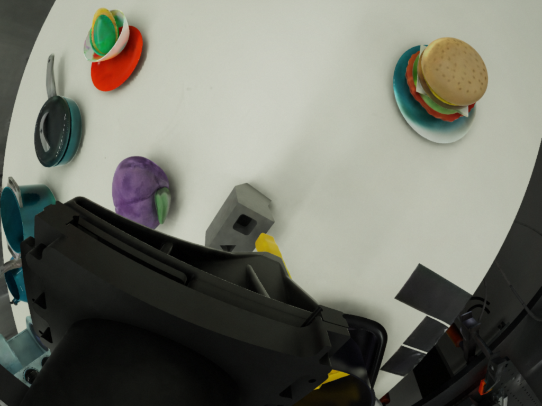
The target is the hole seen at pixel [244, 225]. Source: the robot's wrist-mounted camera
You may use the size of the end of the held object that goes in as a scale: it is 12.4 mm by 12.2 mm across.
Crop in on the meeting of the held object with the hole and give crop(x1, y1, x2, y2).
crop(200, 170, 300, 270)
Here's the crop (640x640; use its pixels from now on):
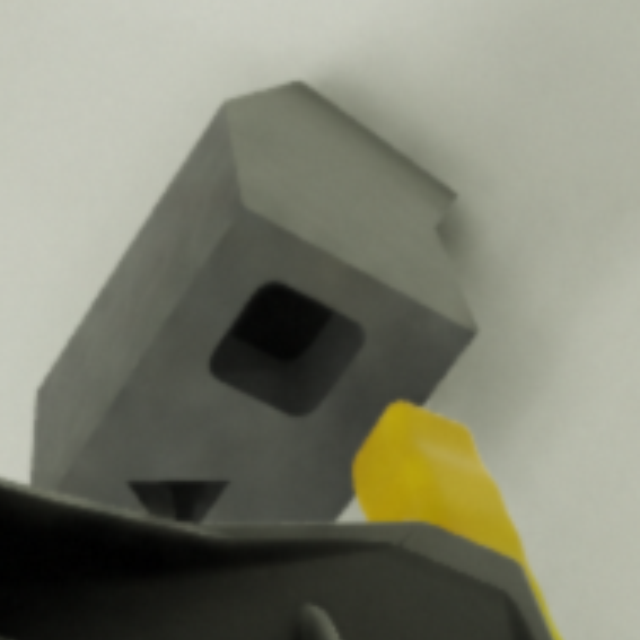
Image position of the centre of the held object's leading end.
(408,440)
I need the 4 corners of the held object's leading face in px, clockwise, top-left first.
(390,389), (468,420), (426,488), (348,459)
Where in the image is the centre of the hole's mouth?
(286,351)
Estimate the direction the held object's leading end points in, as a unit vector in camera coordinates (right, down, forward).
[-0.21, -0.41, 0.89]
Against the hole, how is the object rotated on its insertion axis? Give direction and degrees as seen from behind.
Anticlockwise 5°
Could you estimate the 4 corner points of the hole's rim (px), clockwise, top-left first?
(266,273), (373,330), (306,424), (200,371)
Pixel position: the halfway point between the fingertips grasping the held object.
(429,601)
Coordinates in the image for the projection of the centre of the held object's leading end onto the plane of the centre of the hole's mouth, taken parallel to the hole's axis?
(390,384)
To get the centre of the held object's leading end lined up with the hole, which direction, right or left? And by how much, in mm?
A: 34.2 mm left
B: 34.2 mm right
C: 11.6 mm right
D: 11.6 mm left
D
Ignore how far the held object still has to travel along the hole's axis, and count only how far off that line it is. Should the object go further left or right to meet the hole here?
left
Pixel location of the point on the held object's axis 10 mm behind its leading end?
(424,486)
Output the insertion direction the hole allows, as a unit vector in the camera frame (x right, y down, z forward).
[-0.19, -0.41, 0.89]
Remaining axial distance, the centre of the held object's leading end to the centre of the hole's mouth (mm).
13.5 mm
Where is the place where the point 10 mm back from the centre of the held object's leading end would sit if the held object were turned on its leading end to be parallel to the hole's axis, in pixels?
(423,486)
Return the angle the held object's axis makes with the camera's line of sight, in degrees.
34°
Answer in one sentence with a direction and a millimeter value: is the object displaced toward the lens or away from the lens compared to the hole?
It is displaced 8.4 mm away from the lens.
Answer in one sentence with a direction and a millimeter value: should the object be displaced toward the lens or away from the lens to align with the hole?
It should be displaced 8.4 mm toward the lens.
